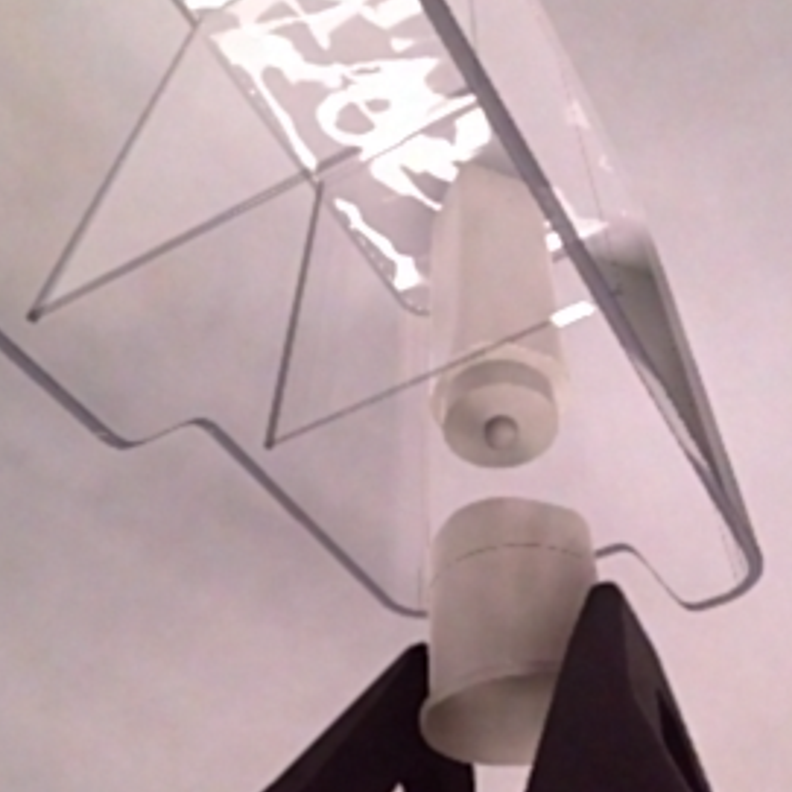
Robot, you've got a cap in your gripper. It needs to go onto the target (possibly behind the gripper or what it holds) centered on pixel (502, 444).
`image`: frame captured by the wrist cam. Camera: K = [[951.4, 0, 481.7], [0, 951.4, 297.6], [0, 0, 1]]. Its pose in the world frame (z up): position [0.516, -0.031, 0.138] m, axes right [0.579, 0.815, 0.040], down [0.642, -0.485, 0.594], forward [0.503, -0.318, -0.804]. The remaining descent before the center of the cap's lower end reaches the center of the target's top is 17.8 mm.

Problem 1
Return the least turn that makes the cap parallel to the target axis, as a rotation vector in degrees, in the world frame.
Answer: [-2, -6, 0]
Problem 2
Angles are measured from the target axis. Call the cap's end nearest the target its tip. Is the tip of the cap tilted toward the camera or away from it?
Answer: toward
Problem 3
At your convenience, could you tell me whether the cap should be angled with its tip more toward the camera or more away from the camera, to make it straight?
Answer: Away
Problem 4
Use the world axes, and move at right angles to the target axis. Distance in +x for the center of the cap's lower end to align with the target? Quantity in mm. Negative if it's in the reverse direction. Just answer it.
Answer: -2
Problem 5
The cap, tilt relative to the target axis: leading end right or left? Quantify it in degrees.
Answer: left, 1°
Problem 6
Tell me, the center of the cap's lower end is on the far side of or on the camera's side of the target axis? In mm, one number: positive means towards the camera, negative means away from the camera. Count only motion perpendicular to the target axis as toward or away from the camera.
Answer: -3
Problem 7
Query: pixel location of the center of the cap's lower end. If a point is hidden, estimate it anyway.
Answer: (509,544)
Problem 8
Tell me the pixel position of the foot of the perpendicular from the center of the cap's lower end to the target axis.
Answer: (509,532)
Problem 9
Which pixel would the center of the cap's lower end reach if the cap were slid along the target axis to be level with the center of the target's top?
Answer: (502,456)
